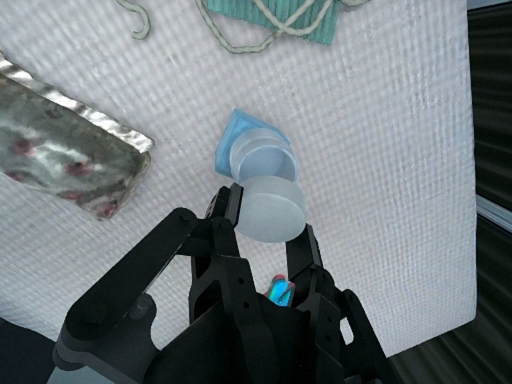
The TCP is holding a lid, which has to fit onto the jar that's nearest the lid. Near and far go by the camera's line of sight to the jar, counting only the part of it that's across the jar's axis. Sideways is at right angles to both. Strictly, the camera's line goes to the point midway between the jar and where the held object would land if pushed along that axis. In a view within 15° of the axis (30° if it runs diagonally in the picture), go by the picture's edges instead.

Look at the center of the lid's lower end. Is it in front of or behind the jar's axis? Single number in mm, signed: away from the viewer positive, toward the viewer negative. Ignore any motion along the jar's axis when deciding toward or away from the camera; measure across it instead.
+14.8

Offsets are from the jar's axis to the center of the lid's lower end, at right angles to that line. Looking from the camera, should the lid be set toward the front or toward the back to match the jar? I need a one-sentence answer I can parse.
It should be set toward the front.

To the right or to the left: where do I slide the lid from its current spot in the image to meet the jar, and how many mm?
To the right, 5.8 mm

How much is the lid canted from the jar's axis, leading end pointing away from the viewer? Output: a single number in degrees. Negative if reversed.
-10.1

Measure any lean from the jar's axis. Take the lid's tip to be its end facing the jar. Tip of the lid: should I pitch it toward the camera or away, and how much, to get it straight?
Away, 10.1°

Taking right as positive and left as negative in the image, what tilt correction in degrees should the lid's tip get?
-21.4°

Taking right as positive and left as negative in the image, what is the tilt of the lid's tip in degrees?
21.4°
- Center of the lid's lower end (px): (269, 201)
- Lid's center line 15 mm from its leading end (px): (267, 218)
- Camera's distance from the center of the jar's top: 17.1 cm
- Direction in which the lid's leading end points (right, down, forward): [0.15, -0.69, 0.71]
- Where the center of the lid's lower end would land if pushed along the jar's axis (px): (267, 195)
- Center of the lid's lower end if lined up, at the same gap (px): (270, 181)
